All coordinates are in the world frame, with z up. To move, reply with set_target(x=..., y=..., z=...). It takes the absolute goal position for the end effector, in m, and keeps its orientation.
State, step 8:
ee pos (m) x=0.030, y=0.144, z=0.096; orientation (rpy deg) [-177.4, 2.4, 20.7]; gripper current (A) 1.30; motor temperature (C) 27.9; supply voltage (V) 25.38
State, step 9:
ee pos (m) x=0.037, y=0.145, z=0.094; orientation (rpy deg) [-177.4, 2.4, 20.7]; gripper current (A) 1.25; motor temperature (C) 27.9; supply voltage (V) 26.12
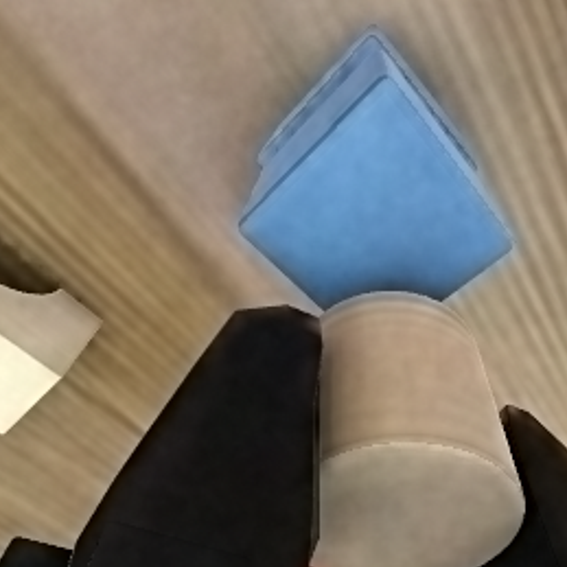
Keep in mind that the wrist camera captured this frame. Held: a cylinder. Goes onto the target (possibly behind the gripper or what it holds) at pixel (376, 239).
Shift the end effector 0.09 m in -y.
set_target(x=0.037, y=0.055, z=0.094)

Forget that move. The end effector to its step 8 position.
set_target(x=0.030, y=0.144, z=0.096)
